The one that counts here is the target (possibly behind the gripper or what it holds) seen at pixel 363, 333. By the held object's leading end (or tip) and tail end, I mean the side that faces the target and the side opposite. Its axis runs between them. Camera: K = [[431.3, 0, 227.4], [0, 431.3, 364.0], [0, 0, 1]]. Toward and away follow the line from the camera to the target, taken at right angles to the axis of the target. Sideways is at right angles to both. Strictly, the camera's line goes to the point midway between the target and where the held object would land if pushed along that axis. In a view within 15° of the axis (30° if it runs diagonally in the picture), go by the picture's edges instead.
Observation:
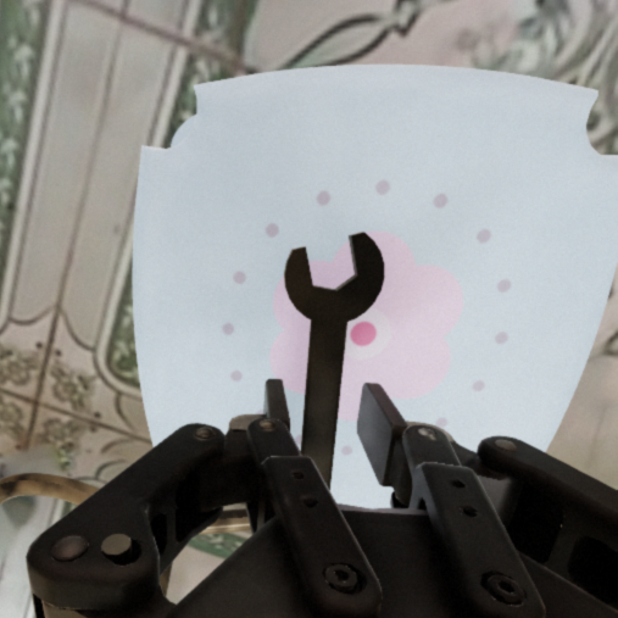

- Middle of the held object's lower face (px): (321,417)
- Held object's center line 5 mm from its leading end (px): (323,422)
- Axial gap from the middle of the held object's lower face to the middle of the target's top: 37 mm
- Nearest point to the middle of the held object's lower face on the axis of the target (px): (386,361)
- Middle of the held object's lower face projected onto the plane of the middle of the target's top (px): (309,380)
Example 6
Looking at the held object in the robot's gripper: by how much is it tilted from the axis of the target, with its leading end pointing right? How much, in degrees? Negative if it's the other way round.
-2
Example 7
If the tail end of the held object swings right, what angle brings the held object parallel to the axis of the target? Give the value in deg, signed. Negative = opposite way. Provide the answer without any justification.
-2
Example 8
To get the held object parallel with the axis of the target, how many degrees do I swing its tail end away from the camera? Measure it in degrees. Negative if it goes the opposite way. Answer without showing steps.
3
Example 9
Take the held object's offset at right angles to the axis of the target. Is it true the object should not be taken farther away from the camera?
Yes
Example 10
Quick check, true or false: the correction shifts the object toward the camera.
True
